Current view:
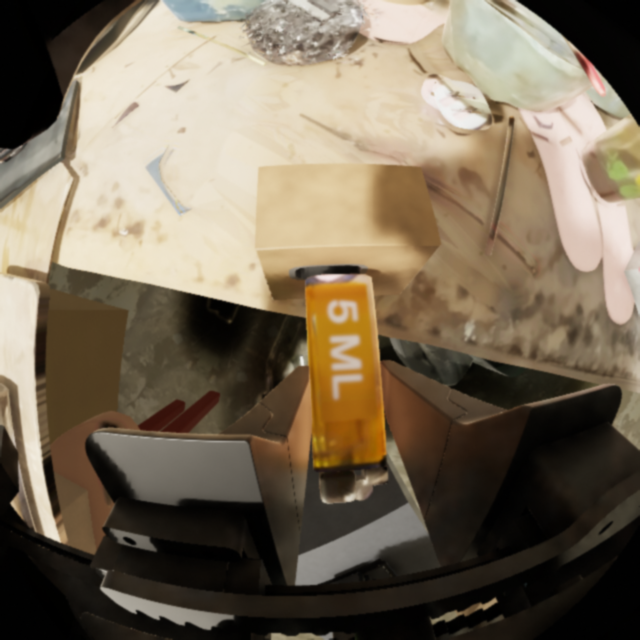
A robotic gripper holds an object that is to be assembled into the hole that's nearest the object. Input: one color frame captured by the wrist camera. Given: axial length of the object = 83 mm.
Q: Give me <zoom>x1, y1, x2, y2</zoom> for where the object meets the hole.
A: <zoom>130, 190, 440, 500</zoom>
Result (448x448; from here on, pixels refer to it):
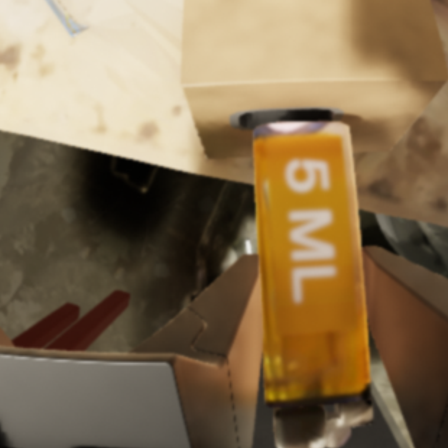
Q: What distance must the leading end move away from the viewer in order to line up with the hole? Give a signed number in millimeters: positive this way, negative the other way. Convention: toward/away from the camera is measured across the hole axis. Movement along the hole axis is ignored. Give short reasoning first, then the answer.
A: Leading end at (300, 128), hole at (286, 118)
Gap along the axis ≈ 5.8 mm
Pushed straight in, it lands at (299, 109)
Its miss has a component of 8.4 px toward the viewer
Scale that way ≈ 1.39 px/mm
Offset = 8.4 / 1.39 = 6.0 mm
Final answer: 6.0
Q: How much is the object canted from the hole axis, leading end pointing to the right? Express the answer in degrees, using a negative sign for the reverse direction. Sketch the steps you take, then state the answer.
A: Leading end at (300, 128)
50 mm back along its center line: (313, 317)
If it were straight, that would be at (314, 317)
The difference has a component of 1.4 px to the left
At about 4.03 px/mm, that's 1.4 / 4.03 = 0.3 mm
Its rear end leans asin(0.3 / 50) = 0° that way
Final answer: 0
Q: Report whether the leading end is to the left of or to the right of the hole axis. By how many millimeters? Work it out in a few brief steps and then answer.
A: Leading end at (300, 128), hole at (286, 118)
Gap along the axis ≈ 5.8 mm
Pushed straight in, it lands at (299, 109)
Its miss has a component of 13.3 px to the right
Scale that way ≈ 3.55 px/mm
Offset = 13.3 / 3.55 = 3.7 mm
Final answer: Right, 3.7 mm
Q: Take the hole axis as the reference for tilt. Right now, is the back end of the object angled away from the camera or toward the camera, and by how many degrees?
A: Toward the camera, 2 degrees
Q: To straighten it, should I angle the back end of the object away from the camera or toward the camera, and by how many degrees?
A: Away from the camera, 2 degrees
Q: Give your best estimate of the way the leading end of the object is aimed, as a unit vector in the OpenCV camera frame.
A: [-0.05, -0.96, 0.27]
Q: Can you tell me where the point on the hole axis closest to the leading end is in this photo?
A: (288, 137)
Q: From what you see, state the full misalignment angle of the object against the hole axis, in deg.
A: 2 degrees
